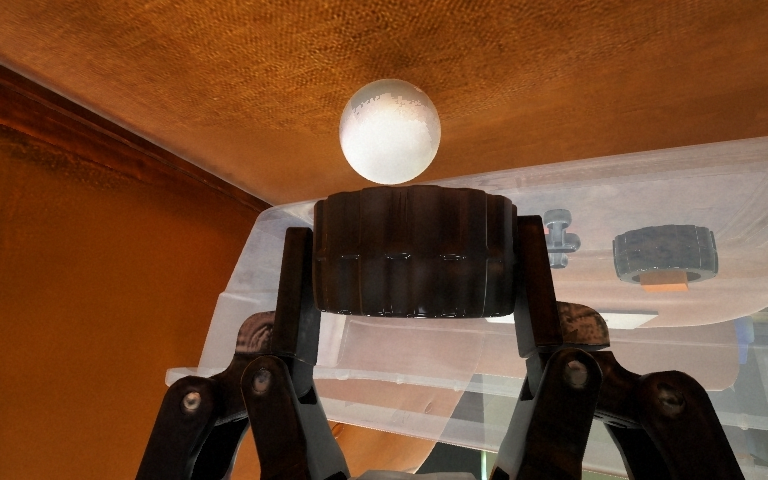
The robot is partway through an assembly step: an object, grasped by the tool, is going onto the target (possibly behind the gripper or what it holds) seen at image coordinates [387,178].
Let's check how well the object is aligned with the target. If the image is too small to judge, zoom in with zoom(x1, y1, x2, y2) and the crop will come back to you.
zoom(280, 110, 570, 400)
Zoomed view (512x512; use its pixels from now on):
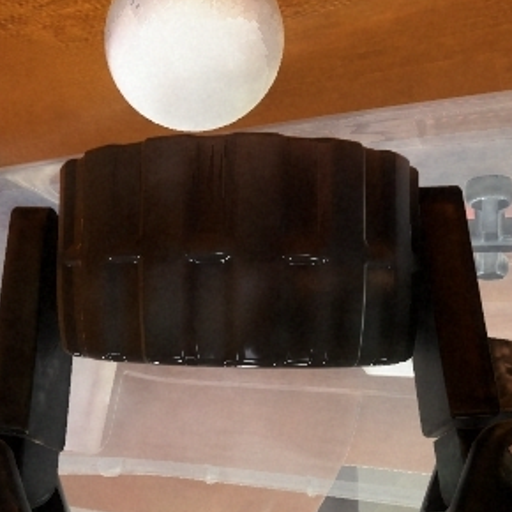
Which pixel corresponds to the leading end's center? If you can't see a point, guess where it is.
(235, 175)
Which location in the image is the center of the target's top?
(190, 120)
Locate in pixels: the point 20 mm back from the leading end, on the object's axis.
(234, 289)
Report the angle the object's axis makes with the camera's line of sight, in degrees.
78
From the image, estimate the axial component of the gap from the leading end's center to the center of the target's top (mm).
15.3
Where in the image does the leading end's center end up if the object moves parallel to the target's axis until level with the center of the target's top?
(236, 98)
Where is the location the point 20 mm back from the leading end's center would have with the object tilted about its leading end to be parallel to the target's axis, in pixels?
(233, 286)
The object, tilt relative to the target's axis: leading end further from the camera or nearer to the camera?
Nearer
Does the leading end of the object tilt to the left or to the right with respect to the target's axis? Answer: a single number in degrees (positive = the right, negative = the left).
-1
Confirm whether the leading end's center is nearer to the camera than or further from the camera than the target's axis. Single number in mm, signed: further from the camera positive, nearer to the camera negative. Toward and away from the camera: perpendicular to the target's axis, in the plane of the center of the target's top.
-9.1
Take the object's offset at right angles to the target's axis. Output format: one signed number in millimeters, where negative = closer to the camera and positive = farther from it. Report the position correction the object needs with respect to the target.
9.1
